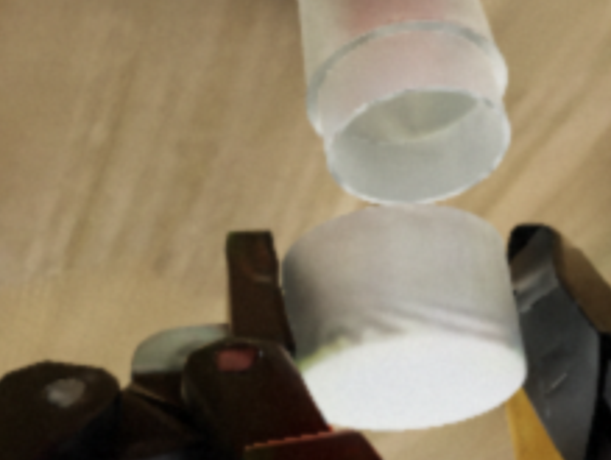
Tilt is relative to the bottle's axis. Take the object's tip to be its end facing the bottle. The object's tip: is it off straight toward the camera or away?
Toward, by 5°.

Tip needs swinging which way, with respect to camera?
Away from the camera.

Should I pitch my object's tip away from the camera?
Yes.

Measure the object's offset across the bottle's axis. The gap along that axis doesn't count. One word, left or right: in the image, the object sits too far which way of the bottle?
left
